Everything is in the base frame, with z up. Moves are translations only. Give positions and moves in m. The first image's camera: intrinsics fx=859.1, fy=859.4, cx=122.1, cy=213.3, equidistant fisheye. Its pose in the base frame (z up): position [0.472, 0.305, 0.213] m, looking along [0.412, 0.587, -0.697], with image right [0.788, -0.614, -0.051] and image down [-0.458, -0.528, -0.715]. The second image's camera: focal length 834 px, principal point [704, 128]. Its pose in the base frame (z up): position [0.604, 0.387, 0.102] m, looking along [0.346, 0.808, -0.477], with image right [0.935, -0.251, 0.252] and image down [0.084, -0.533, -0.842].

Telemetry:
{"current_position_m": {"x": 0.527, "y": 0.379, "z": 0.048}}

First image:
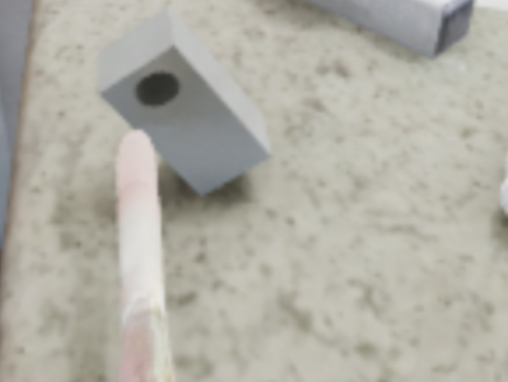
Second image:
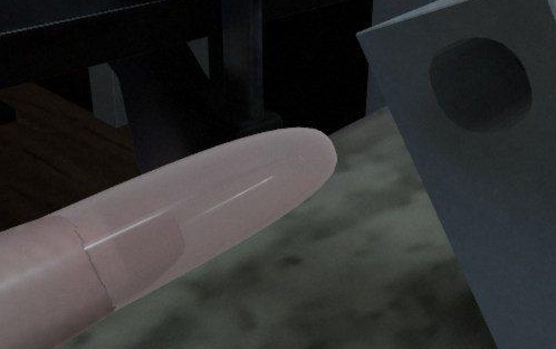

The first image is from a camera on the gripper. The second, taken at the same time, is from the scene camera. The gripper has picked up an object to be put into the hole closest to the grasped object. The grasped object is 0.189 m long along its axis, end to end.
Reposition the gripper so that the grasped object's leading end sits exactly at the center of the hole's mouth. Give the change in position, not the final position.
{"x": 0.017, "y": 0.010, "z": 0.005}

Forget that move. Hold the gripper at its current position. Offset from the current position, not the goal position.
{"x": 0.000, "y": 0.000, "z": 0.000}
